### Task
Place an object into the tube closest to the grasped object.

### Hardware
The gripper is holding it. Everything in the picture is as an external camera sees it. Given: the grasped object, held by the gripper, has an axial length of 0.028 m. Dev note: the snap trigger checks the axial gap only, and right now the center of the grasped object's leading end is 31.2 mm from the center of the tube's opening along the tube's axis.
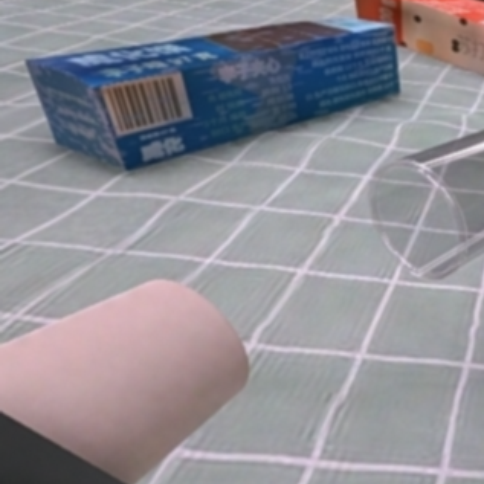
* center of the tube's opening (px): (412, 223)

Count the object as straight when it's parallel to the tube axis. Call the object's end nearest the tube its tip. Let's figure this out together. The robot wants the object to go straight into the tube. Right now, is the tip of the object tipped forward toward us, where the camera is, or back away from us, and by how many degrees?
Back away from us, 8.7 degrees.

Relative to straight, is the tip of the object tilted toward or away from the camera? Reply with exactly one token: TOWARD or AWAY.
AWAY
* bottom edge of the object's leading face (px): (240, 390)

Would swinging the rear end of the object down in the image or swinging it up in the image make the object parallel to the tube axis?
up
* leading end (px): (197, 336)
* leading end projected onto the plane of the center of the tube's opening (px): (405, 236)
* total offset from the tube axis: 3 mm
